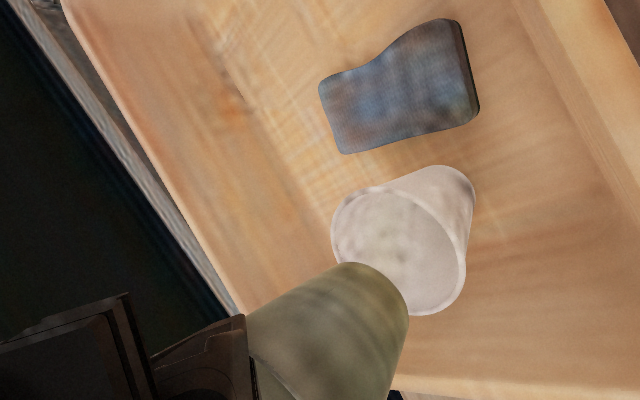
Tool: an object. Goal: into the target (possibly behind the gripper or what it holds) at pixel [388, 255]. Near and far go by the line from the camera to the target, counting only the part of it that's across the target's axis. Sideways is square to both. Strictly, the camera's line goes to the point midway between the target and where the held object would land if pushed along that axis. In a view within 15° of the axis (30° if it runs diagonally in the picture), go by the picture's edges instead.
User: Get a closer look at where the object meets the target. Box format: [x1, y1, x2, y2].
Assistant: [200, 70, 530, 400]
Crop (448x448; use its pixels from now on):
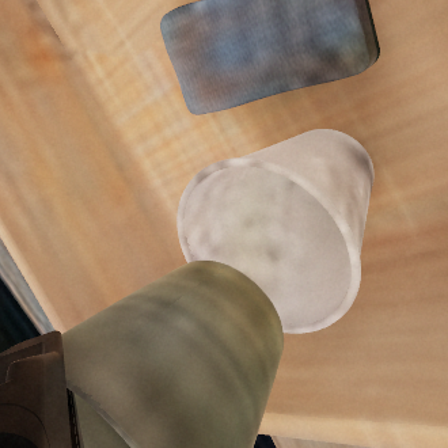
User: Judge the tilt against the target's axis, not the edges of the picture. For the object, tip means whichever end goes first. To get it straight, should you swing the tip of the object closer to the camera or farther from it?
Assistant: closer
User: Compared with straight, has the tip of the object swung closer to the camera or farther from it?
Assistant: farther
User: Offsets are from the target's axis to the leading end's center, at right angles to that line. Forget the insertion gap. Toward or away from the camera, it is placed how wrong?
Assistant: Too far away from the camera
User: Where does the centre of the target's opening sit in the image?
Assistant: [255, 251]
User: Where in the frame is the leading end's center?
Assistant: [224, 314]
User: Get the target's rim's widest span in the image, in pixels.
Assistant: 189 px
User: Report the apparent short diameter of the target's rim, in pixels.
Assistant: 139 px
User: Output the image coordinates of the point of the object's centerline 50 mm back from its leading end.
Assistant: [153, 400]
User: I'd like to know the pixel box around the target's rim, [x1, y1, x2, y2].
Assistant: [181, 166, 350, 328]
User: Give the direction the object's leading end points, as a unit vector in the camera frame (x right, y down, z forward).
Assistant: [0.58, -0.33, 0.75]
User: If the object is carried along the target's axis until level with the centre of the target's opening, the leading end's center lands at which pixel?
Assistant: [253, 279]
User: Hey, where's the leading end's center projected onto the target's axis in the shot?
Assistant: [225, 284]
